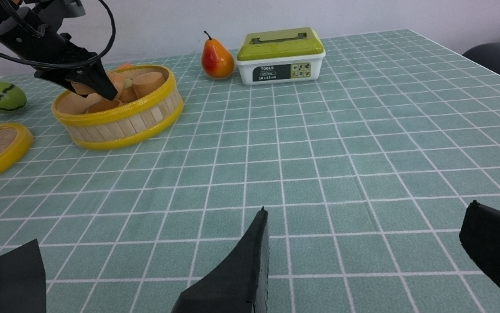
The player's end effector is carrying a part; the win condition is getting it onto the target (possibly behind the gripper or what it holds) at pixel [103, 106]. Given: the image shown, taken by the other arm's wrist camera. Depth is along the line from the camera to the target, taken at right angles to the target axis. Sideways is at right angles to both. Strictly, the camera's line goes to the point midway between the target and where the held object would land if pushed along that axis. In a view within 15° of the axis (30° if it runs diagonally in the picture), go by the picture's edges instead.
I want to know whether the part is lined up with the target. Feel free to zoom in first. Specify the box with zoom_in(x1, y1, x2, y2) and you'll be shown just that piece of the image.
zoom_in(60, 50, 160, 150)
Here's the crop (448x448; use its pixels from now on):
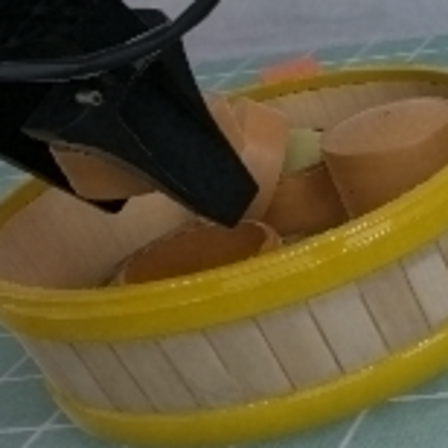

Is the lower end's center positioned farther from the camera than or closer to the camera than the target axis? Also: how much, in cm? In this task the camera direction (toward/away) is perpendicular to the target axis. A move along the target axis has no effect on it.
Unclear from this view: somewhere between 0.40 cm closer and 0.90 cm farther. I'd look again from closer, or from another side.

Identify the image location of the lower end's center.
(163, 164)

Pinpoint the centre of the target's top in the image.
(196, 254)

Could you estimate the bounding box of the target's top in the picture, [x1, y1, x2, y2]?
[119, 220, 270, 293]

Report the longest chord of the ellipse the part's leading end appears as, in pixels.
177 px

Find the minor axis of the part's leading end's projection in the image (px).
47 px

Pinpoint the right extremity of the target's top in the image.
(269, 227)

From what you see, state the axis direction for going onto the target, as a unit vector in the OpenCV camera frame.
[0.12, 0.75, 0.65]

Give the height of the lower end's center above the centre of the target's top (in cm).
3.48 cm
